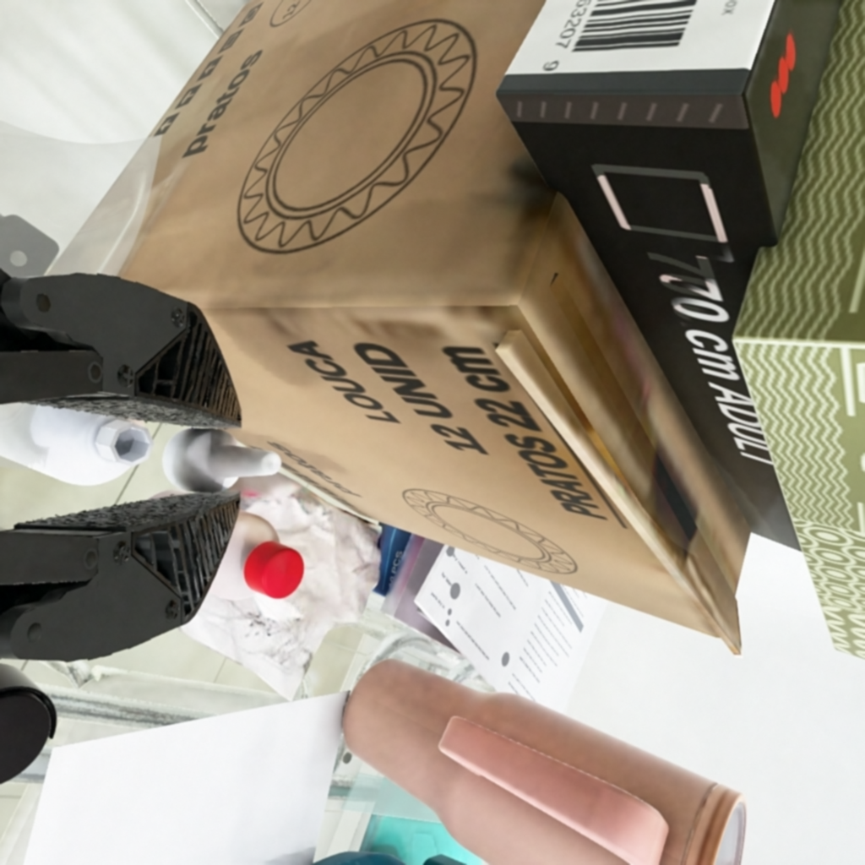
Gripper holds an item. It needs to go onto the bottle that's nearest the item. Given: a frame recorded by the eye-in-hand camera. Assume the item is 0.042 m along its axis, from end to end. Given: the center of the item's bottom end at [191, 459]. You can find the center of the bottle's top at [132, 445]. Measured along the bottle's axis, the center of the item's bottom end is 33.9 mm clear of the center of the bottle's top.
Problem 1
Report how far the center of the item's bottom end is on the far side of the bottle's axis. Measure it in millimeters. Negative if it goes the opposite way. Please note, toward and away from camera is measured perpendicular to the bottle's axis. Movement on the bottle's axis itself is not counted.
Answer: 2.2
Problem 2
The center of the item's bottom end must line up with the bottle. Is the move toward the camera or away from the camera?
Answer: Toward
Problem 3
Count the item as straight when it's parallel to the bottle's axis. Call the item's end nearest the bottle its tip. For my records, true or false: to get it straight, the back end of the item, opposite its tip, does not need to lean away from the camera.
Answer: False
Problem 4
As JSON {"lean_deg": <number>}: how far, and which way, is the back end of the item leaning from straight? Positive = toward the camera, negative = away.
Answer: {"lean_deg": 4}
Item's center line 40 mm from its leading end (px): [268, 462]
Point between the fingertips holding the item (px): [227, 459]
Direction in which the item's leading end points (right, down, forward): [-0.75, 0.01, 0.66]
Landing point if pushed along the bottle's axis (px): [138, 445]
